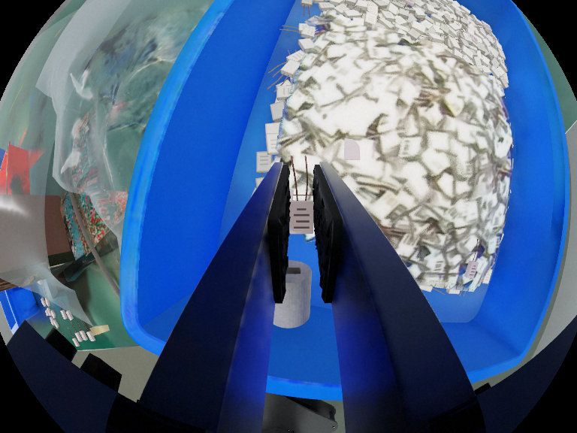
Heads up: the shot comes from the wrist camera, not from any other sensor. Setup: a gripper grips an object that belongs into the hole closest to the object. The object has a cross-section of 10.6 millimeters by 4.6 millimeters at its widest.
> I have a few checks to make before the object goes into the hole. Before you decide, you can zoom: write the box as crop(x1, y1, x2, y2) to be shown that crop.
crop(210, 150, 380, 320)
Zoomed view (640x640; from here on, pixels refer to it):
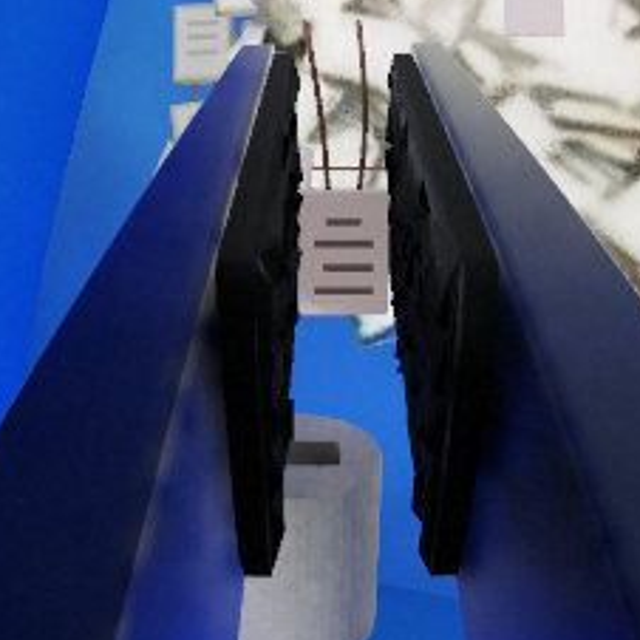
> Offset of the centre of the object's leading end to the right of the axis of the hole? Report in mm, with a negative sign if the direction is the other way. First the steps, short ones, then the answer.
Leading end at [343, 310], hole at [292, 452]
Gap along the axis ≈ 21.0 mm
Pushed straight in, it lands at [342, 462]
Its miss has a component of 50.4 px to the right
Scale that way ≈ 7.63 px/mm
Offset = 50.4 / 7.63 = 6.6 mm
Answer: +6.6
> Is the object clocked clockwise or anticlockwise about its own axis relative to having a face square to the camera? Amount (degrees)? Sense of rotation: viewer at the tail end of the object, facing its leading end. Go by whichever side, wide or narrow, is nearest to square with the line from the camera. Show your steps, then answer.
Across its leading end, its midline runs from [299, 310] to [388, 310]
Square to the camera, that would run from [299, 310] to [387, 310]
So it's rolled about 1° clockwise
Answer: 1° clockwise
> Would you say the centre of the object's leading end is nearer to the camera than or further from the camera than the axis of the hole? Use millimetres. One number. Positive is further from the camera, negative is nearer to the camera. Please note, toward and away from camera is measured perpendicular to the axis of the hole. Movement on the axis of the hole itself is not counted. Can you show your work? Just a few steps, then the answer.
Leading end at [343, 310], hole at [292, 452]
Gap along the axis ≈ 21.0 mm
Pushed straight in, it lands at [342, 462]
Its miss has a component of 10.3 px nearer to the camera
Scale that way ≈ 3.71 px/mm
Offset = 10.3 / 3.71 = 2.8 mm
Answer: -2.8
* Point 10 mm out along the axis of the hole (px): [290, 384]
